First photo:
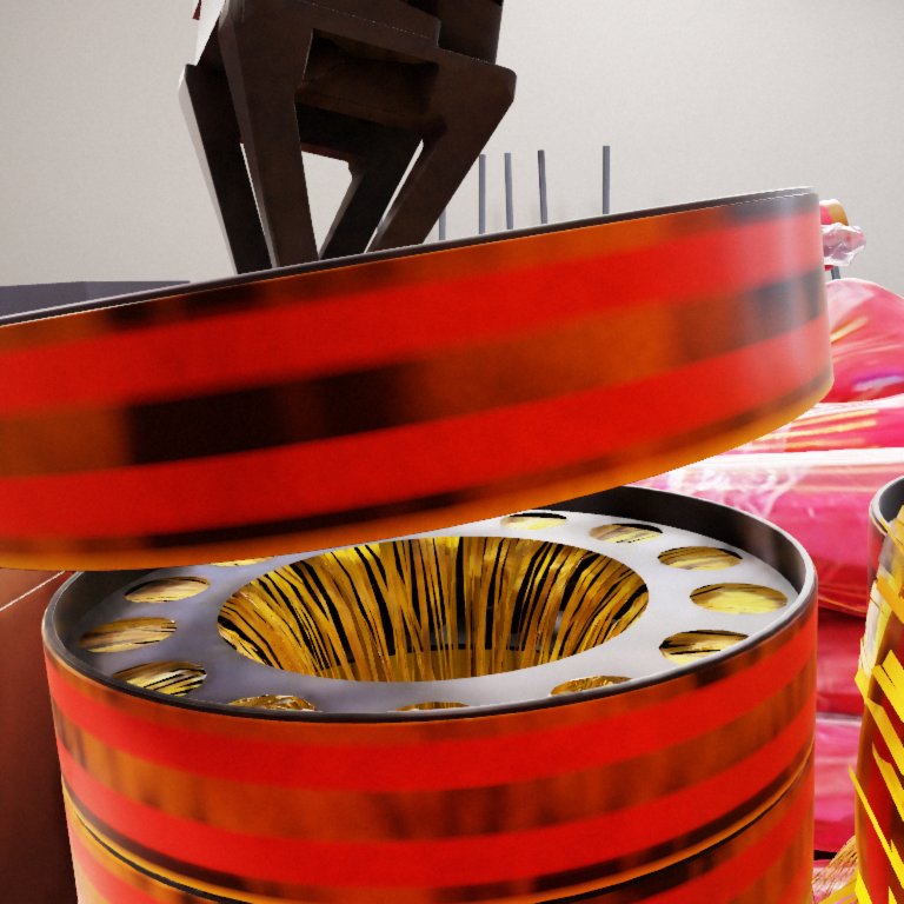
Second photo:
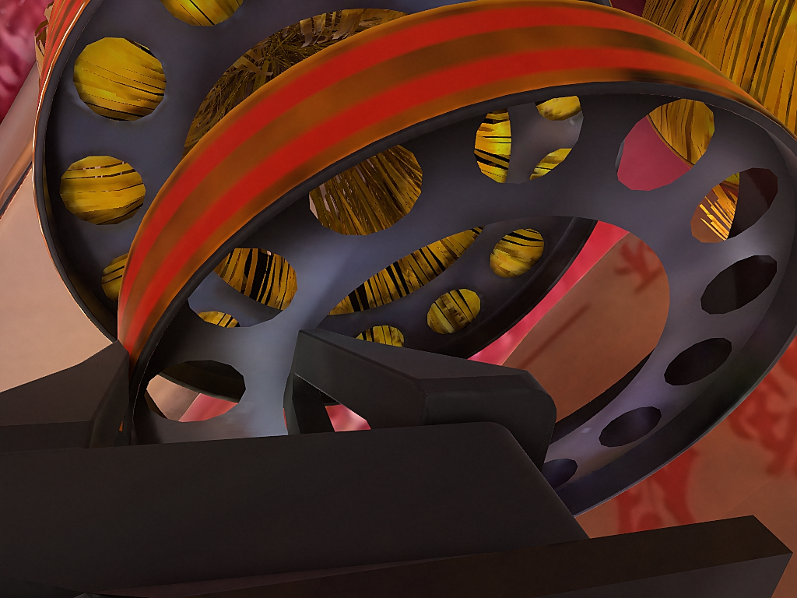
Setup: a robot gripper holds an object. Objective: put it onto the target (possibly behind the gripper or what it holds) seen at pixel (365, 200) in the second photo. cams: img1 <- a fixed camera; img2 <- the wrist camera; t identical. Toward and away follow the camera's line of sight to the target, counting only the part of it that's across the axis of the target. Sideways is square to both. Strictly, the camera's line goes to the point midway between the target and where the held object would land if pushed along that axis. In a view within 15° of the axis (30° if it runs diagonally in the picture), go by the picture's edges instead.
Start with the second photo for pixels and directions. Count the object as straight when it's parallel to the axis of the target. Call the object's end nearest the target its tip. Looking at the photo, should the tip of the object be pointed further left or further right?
It should be pointed further left.
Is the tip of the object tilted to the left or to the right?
The tip is tilted to the right.
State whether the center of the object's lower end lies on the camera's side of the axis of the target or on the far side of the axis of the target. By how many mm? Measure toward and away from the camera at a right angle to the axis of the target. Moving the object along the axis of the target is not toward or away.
21.3 mm to the far side
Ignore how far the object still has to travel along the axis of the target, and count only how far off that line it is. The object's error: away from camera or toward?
Away from the camera.
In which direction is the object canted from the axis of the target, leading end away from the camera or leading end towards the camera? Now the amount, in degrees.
4 degrees towards
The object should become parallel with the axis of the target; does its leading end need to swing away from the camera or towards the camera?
Away
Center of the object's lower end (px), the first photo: (390, 424)
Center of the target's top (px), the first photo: (431, 552)
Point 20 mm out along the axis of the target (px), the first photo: (426, 467)
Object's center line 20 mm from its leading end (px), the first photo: (372, 326)
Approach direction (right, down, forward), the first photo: [0.06, 0.98, 0.18]
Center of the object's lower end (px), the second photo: (453, 310)
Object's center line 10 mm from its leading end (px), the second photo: (466, 338)
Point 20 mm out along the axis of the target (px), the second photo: (387, 240)
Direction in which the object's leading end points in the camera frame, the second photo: [-0.27, -0.70, 0.67]
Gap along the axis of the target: 33.3 mm
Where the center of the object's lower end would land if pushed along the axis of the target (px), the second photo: (412, 241)
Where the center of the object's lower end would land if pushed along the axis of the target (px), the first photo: (401, 583)
